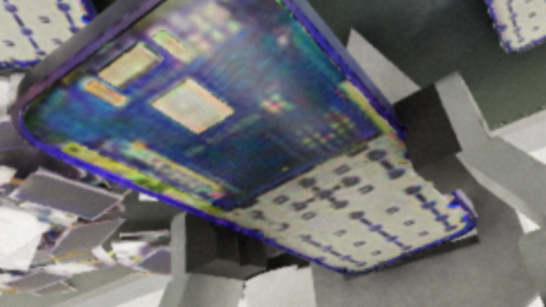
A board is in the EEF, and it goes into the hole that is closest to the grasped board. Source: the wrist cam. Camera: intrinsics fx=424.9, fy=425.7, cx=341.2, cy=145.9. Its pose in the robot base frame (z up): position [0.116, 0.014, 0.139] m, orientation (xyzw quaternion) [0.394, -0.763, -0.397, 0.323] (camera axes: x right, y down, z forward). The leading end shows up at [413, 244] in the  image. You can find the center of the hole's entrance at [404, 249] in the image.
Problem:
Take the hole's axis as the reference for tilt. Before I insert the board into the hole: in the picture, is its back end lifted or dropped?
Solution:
Lifted
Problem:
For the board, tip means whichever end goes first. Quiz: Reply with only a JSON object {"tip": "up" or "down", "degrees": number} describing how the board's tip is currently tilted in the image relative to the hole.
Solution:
{"tip": "down", "degrees": 4}
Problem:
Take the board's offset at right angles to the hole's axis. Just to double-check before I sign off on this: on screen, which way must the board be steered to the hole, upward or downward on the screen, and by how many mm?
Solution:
Downward, 2.7 mm
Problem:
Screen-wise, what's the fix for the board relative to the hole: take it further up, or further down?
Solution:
Take it further down on the screen.
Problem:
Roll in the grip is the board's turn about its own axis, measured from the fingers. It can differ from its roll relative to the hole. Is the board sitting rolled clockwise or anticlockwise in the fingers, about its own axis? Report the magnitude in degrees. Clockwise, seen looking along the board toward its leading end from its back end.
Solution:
anticlockwise, 1°
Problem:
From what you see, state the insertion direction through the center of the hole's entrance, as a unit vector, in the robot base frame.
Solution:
[-1.00, 0.00, 0.00]
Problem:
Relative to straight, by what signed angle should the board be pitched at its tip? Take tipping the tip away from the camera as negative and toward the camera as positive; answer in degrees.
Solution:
-4°
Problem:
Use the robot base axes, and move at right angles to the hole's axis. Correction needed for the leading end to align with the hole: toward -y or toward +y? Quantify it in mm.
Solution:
+y, 3.9 mm
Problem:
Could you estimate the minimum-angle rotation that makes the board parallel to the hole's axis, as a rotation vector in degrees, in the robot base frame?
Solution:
[0, -6, 0]
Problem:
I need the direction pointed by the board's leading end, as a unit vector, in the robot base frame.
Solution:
[-0.99, -0.01, 0.11]
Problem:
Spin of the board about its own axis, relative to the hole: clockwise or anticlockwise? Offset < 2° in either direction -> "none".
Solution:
anticlockwise
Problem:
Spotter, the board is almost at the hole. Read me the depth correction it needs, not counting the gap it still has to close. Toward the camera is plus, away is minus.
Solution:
-2.8 mm
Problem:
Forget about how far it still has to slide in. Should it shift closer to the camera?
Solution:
No
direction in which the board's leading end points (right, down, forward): [0.50, 0.43, 0.75]
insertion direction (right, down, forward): [0.48, 0.35, 0.81]
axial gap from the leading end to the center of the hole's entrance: 1.8 mm
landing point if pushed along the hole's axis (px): [415, 245]
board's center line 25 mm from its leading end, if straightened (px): [383, 230]
